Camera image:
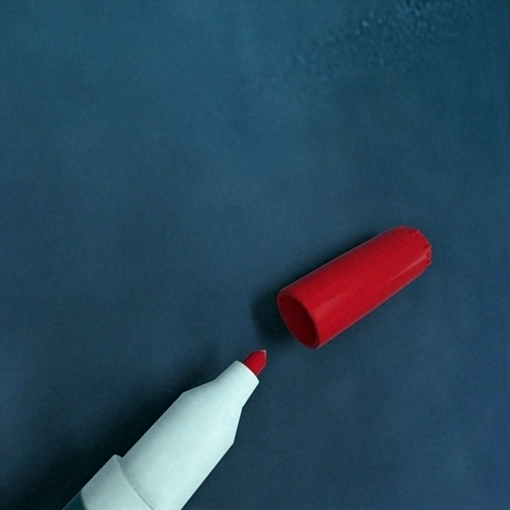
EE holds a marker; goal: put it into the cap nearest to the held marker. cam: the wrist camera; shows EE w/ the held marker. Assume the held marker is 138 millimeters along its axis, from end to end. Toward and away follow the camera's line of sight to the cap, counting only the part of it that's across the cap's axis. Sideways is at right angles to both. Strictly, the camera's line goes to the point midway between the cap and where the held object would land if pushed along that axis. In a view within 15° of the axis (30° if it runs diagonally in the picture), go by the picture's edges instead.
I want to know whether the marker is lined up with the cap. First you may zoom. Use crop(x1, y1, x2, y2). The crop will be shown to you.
crop(120, 240, 390, 510)
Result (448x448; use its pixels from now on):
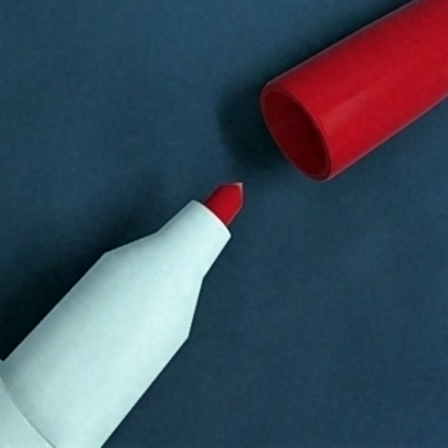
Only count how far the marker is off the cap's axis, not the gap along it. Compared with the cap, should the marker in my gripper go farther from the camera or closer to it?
It should go farther from the camera.
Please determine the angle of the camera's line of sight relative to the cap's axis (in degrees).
66 degrees
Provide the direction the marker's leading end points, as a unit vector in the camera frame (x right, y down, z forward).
[0.65, -0.62, 0.44]
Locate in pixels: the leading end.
x=242, y=182
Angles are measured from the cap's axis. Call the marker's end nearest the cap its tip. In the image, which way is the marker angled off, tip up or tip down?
Tip up
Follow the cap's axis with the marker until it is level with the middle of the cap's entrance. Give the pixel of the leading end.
x=310, y=137
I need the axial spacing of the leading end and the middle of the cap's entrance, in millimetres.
12.3 mm
